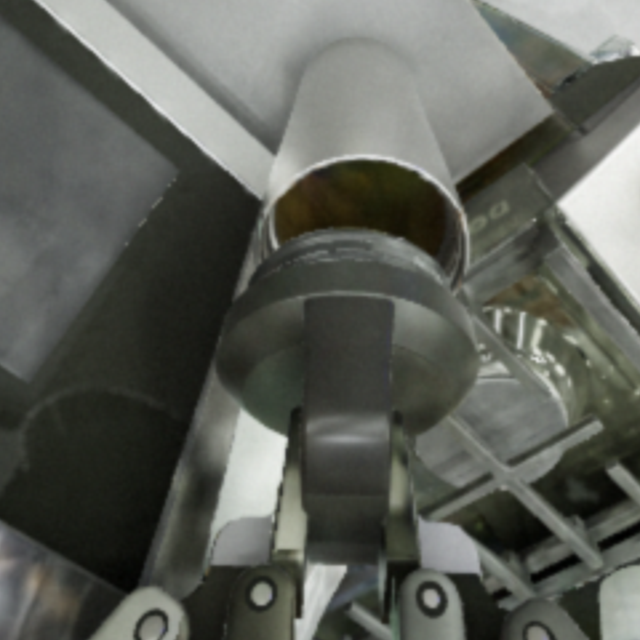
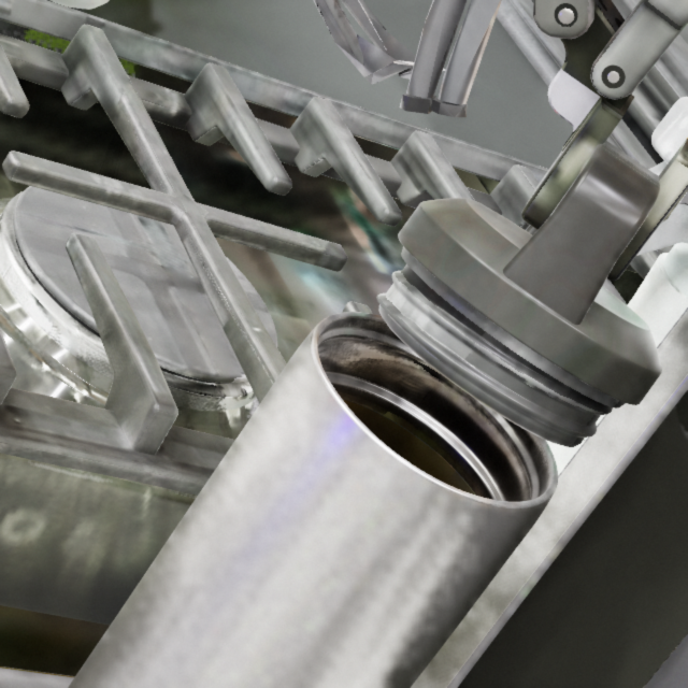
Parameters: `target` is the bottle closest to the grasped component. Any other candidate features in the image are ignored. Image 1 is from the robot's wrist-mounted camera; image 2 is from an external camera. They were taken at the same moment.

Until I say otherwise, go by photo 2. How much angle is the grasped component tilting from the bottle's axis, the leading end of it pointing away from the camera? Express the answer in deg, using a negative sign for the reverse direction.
-16
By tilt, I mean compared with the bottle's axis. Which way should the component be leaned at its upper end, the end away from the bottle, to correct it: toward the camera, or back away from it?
Toward the camera
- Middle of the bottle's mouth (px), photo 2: (435,407)
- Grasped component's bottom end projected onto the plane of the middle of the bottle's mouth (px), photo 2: (456,405)
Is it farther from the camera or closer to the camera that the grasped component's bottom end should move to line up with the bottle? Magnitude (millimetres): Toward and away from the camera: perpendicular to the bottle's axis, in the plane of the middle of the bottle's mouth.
Closer, 8 mm
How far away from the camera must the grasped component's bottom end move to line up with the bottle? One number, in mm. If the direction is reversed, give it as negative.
-8
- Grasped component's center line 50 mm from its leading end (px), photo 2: (587,219)
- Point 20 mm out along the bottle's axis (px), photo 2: (478,348)
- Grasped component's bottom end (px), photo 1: (348,290)
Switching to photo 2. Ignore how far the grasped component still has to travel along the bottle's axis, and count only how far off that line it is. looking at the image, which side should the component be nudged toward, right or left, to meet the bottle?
left
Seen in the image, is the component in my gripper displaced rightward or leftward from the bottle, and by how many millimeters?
Rightward, 4 mm
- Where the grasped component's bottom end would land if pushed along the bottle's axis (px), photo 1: (348,274)
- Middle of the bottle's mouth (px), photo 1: (361,254)
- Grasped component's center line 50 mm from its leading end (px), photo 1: (346,453)
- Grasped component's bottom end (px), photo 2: (475,379)
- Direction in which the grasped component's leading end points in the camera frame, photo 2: [-0.56, 0.81, 0.15]
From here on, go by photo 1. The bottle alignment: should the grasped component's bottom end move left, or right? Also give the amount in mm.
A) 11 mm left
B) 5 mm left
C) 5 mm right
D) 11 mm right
C
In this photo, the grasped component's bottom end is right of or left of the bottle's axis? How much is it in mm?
Left, 5 mm
